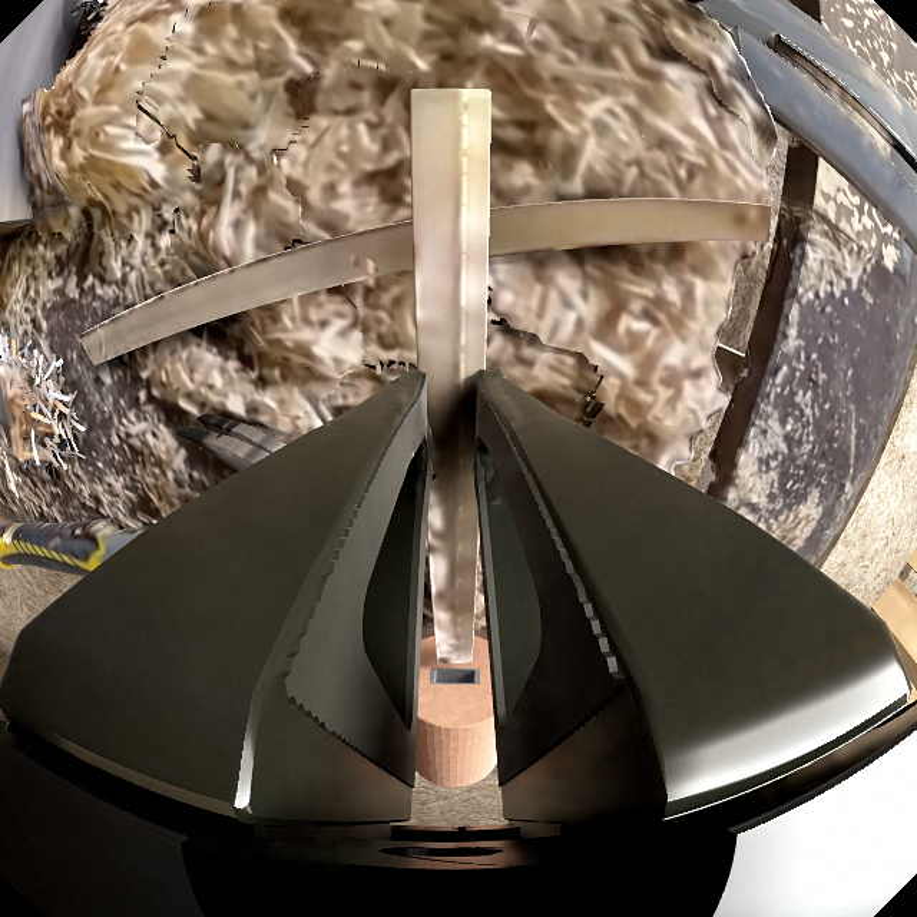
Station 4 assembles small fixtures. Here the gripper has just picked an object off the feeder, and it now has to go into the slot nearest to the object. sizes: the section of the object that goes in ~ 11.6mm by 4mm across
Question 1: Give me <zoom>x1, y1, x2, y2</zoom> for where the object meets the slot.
<zoom>370, 550, 520, 700</zoom>
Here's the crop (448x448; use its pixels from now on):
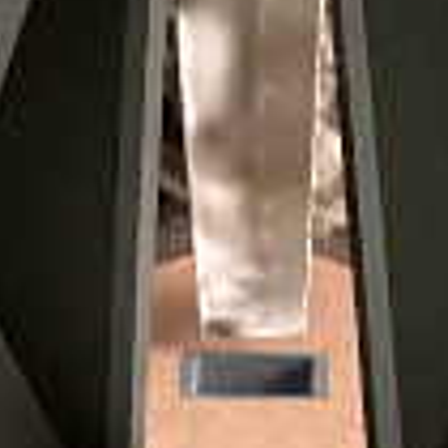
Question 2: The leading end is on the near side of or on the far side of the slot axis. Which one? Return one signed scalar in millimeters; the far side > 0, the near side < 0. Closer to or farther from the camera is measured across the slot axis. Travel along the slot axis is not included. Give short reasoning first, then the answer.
Leading end at (252, 325), slot at (253, 375)
Gap along the axis ≈ 7.0 mm
Pushed straight in, it lands at (252, 362)
Its miss has a component of 12.6 px to the far side
Scale that way ≈ 7.46 px/mm
Offset = 12.6 / 7.46 = 1.7 mm
Answer: 1.7
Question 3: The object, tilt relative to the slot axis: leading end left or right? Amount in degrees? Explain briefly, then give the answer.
Leading end at (252, 325)
30 mm back along its center line: (249, 121)
If it were straight, that would be at (256, 122)
The difference has a component of 6.7 px left
At about 11.48 px/mm, that's 6.7 / 11.48 = 0.6 mm
Its rear end leans asin(0.6 / 30) = 1° that way, so its leading end points right
Answer: Right, 1 degree
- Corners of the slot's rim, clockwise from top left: (193, 354), (314, 356), (315, 395), (192, 394)
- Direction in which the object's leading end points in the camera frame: [0.00, 0.90, 0.44]
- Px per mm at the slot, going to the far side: 7.5
